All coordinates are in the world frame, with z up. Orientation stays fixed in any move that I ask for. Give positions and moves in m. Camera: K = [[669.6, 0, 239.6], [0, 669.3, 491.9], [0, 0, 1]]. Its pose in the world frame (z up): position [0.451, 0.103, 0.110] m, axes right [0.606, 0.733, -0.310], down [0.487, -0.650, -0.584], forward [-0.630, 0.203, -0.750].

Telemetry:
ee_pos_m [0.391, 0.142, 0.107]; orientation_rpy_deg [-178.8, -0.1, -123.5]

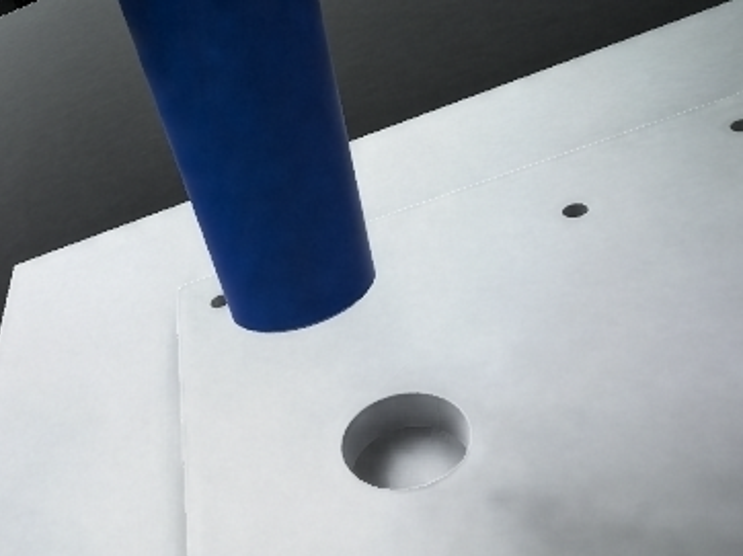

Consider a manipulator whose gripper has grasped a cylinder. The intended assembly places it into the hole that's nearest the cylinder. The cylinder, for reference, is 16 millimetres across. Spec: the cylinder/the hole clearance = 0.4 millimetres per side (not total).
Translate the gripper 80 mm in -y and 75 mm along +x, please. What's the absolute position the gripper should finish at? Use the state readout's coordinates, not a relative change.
[0.466, 0.062, 0.107]
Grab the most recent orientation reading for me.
[-178.8, -0.1, -123.5]
